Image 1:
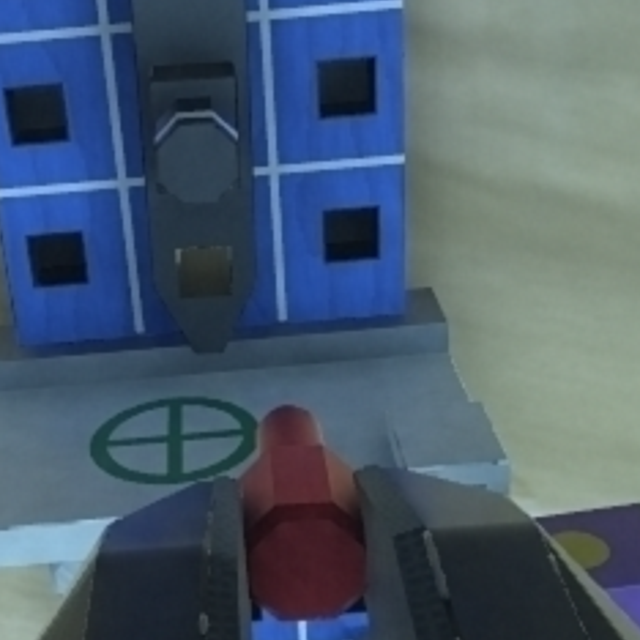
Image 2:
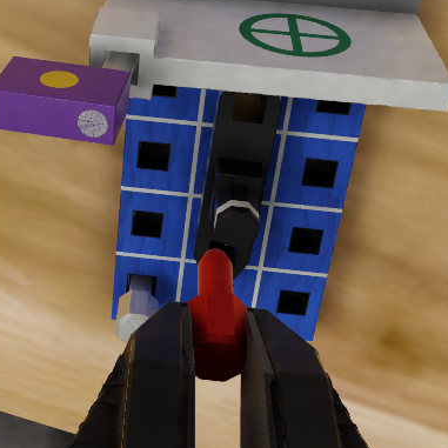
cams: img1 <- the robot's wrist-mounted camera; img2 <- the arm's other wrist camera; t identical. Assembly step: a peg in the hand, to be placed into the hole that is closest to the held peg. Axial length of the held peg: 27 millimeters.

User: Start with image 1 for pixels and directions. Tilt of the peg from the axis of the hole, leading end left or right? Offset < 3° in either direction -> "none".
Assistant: none
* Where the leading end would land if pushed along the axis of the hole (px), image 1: (256,233)
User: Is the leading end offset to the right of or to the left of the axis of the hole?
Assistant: Right
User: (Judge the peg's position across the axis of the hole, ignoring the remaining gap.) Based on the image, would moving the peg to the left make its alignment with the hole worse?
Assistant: No
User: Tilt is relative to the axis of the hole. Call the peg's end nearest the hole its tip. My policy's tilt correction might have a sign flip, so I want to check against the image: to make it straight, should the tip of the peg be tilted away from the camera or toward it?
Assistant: The tip should be tilted toward the camera.
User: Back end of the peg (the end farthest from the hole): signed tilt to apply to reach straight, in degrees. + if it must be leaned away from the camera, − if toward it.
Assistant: 4°
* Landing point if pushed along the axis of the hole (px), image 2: (215,123)
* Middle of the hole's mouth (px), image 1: (204,272)
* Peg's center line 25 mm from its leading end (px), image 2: (216,353)
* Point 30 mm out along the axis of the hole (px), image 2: (254,172)
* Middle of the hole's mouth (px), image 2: (249,108)
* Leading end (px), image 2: (215,256)
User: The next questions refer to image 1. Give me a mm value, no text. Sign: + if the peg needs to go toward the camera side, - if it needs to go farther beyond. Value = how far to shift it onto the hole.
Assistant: -5
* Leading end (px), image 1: (287,422)
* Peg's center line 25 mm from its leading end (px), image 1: (305,556)
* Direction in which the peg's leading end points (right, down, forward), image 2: [0.06, -0.54, 0.84]
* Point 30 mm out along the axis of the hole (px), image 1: (209,367)
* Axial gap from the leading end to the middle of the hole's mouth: 54 mm
